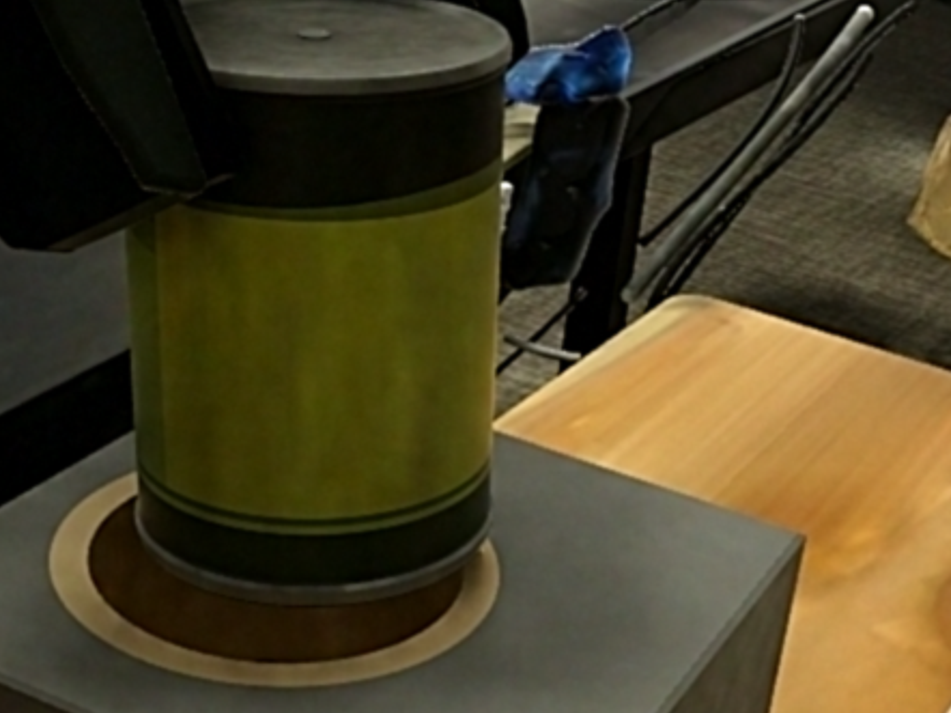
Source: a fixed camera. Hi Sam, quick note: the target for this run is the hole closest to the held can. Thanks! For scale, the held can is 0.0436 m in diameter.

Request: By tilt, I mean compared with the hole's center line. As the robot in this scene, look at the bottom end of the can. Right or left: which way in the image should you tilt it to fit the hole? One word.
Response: left
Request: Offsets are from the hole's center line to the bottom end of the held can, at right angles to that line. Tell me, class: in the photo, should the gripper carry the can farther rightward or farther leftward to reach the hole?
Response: It should carry it farther leftward.
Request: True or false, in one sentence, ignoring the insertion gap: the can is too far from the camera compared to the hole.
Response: True, it is too far from the camera.
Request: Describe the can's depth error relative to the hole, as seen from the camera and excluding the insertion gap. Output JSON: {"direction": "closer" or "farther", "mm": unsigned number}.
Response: {"direction": "farther", "mm": 5}
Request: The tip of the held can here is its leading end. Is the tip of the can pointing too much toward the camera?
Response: Yes
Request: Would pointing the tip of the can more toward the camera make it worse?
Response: Yes
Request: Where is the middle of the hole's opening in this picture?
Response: [279, 556]
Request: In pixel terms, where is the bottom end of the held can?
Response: [316, 517]
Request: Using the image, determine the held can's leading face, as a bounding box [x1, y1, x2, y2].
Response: [135, 441, 492, 607]
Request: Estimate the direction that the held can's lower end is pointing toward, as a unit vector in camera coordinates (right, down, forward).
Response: [-0.06, 0.91, 0.41]
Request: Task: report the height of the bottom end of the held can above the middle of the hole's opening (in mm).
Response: 3 mm
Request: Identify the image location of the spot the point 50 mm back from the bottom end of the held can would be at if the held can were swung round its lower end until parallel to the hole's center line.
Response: [346, 130]
